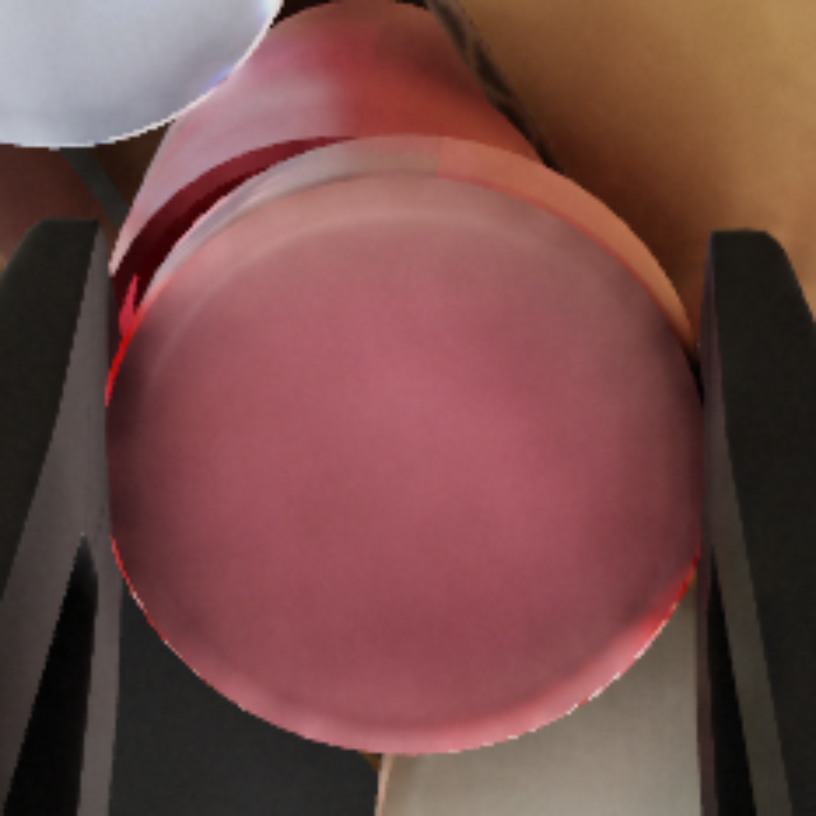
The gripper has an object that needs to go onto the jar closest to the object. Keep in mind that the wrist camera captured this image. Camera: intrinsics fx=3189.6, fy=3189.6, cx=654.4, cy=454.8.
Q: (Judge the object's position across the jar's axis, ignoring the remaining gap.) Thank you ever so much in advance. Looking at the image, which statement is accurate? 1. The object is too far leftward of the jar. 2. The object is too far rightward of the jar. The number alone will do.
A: 2

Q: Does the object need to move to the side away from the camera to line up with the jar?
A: No
